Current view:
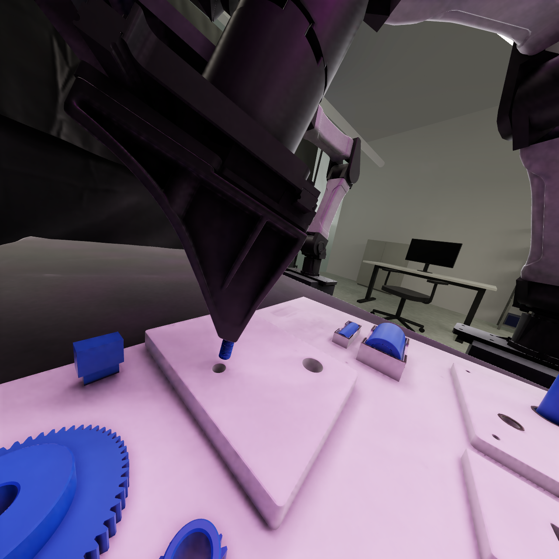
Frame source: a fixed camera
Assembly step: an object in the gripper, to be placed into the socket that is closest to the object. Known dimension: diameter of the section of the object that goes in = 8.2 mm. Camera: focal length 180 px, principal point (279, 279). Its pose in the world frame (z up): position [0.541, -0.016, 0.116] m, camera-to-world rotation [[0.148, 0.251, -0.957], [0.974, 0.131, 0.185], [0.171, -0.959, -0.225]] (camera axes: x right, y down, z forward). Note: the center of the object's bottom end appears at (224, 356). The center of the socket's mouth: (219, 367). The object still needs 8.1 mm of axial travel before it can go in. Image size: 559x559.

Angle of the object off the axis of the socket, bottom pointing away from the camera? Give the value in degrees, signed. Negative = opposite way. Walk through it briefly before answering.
Bottom at (224, 356)
10 mm back along its center line: (227, 344)
If it were straight, that would be at (225, 343)
The difference has a component of 0.1 px farther from the camera
At about 0.86 px/mm, that's 0.1 / 0.86 = 0.1 mm
Its top leans asin(0.1 / 10) = 1° that way, so its bottom points closer to the camera
Answer: -1
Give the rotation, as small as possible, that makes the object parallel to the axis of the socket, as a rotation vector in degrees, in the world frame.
[8, 1, 0]
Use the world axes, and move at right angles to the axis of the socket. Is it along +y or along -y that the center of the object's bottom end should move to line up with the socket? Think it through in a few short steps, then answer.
Move right ≈ -2.7 mm, along [-0.08, 1.00, 0.00]
Move farther from the camera ≈ -1.5 mm, along [-1.00, -0.08, 0.00]
y: -2.7 × 1.0 + -1.5 × -0.08 = -2.6 mm
Answer: -y
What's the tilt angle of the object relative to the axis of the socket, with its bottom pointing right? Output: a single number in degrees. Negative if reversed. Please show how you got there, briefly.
Bottom at (224, 356)
10 mm back along its center line: (227, 344)
If it were straight, that would be at (225, 343)
The difference has a component of 2.0 px right
At about 1.49 px/mm, that's 2.0 / 1.49 = 1.3 mm
Its top leans asin(1.3 / 10) = 7° that way, so its bottom points left
Answer: -7
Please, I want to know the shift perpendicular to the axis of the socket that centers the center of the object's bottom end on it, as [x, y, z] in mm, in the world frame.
[1.7, -2.6, 0.0]
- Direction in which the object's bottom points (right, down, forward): [-0.30, 0.94, 0.18]
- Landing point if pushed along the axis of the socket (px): (223, 366)
